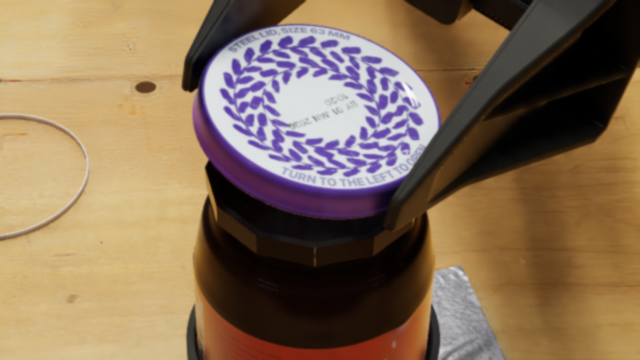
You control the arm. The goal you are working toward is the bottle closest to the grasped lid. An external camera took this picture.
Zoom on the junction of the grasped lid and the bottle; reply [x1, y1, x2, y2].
[130, 0, 480, 350]
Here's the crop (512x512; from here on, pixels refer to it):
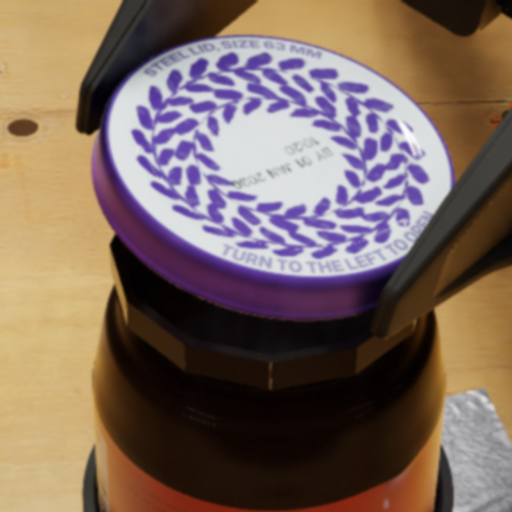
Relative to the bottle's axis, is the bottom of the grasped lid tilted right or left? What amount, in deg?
left, 10°
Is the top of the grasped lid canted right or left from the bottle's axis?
right
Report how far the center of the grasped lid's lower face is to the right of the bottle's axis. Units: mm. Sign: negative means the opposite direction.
-0.1
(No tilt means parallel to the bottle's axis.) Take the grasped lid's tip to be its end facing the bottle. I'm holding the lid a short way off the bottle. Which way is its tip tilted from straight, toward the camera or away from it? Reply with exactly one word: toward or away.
away
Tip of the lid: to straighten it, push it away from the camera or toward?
Toward
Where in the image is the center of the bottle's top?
(271, 247)
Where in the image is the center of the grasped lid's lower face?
(272, 186)
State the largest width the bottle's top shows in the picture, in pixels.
318 px
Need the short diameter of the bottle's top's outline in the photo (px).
211 px
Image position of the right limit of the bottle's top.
(431, 251)
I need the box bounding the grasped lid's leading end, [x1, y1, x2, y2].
[90, 67, 449, 322]
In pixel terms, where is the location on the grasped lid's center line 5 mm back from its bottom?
(277, 166)
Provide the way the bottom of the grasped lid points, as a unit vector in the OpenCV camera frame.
[-0.19, 0.69, 0.70]
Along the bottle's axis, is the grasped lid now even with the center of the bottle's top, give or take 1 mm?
no
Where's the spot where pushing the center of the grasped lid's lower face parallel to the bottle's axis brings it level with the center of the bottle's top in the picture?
(271, 246)
